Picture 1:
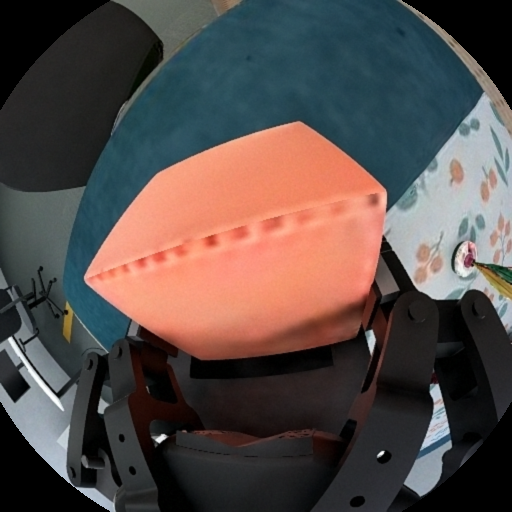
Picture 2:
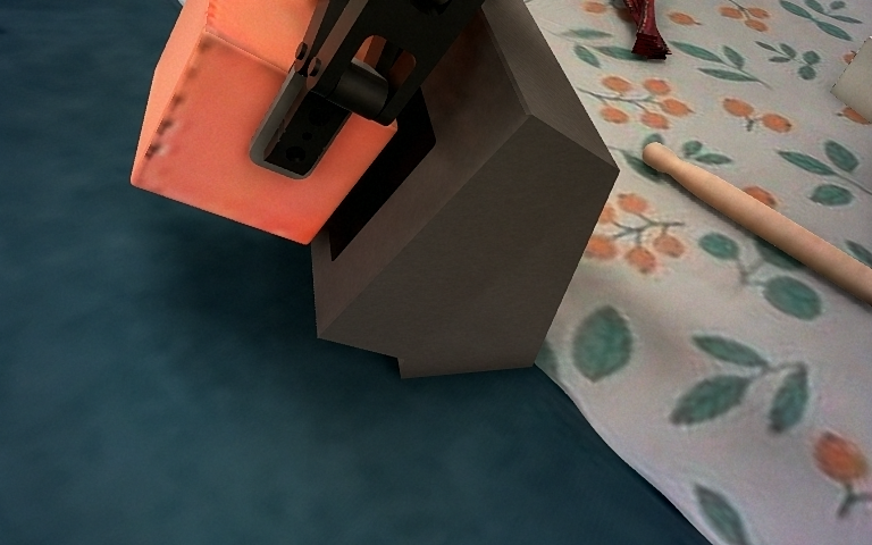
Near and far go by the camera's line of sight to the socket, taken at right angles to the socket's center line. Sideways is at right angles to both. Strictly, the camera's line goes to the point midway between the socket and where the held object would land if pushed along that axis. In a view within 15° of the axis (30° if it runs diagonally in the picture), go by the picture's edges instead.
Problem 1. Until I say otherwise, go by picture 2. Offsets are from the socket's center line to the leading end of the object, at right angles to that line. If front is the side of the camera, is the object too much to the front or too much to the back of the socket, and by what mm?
Too much to the back, 13.1 mm.

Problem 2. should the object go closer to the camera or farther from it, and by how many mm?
closer to the camera, 13.1 mm
